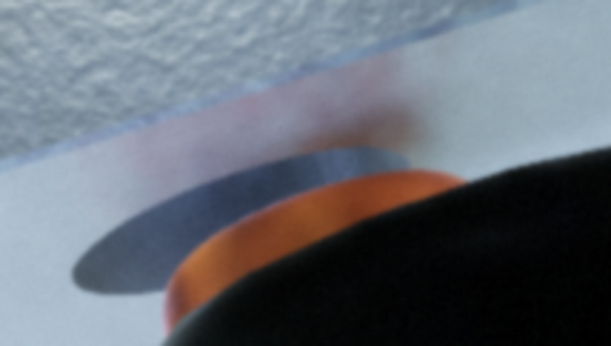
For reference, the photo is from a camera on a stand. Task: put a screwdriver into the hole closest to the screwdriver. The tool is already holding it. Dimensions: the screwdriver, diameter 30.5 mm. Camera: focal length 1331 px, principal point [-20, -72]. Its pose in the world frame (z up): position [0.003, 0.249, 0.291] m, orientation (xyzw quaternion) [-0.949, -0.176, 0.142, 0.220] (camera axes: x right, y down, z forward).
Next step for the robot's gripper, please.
Move the screwdriver 5.8 mm to the left and 2.7 mm away from the viewer. Then push it straight in.

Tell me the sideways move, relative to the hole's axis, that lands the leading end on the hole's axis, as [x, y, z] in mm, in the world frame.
[-4.3, -3.5, -3.2]

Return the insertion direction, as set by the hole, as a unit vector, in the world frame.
[-0.63, 0.77, 0.00]

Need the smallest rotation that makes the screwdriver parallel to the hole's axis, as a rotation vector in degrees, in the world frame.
[1, 1, 0]

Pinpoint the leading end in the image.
[311, 228]

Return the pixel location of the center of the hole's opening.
[240, 227]

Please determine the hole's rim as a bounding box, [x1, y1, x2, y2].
[72, 147, 408, 295]

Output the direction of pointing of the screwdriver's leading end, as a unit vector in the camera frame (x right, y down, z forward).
[-0.26, -0.82, 0.52]

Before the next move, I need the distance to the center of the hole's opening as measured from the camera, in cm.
12.6 cm

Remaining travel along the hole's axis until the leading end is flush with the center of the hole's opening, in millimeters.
3.0 mm

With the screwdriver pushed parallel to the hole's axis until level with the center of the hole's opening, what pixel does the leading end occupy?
[298, 197]

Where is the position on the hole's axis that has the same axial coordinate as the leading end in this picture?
[252, 257]
